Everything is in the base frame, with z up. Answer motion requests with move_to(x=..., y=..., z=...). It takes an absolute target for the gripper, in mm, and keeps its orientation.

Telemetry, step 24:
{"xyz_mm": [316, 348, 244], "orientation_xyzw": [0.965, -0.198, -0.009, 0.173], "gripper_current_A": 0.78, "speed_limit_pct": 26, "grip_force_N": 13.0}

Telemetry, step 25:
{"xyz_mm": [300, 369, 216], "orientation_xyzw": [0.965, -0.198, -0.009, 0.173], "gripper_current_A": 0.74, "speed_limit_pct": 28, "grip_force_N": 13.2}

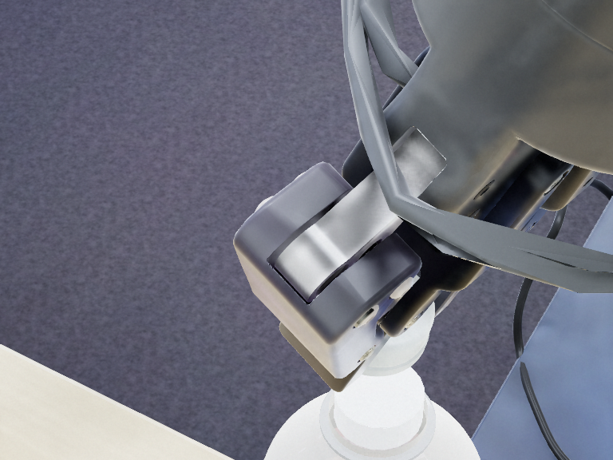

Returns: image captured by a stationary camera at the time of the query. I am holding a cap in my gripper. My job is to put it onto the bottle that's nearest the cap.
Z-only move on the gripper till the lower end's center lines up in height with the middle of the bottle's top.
move_to(x=300, y=369, z=193)

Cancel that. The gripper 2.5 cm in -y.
move_to(x=300, y=344, z=216)

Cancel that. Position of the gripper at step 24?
[316, 348, 244]
